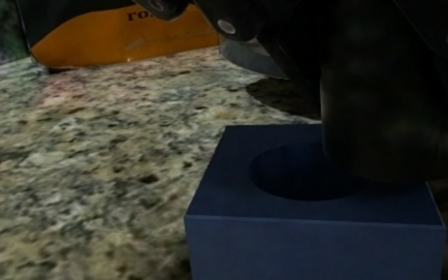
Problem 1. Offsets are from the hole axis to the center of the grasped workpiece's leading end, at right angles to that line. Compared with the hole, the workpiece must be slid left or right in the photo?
Left
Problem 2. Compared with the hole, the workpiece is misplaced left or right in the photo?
Right
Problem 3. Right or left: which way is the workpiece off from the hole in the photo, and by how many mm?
Right, 19.0 mm
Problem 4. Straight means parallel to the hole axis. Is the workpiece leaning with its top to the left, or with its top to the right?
Top to the left
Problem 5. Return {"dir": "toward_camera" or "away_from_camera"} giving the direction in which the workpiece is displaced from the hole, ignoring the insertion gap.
{"dir": "toward_camera"}
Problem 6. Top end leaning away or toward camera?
toward
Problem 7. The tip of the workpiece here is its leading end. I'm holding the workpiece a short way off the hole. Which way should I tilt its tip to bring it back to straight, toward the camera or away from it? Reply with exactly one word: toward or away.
toward
